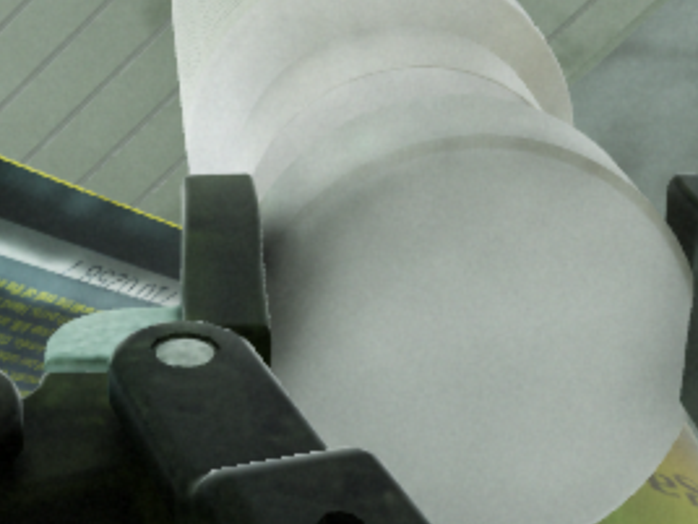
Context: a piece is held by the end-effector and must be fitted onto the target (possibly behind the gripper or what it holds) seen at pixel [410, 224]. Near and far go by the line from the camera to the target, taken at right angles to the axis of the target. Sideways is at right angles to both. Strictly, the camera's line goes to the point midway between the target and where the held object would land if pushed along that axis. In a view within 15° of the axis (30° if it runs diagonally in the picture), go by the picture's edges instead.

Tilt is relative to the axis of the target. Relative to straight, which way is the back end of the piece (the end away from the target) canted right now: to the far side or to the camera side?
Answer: Camera side

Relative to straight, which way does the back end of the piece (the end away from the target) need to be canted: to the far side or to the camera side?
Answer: Far side

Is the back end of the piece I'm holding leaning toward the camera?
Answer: Yes.
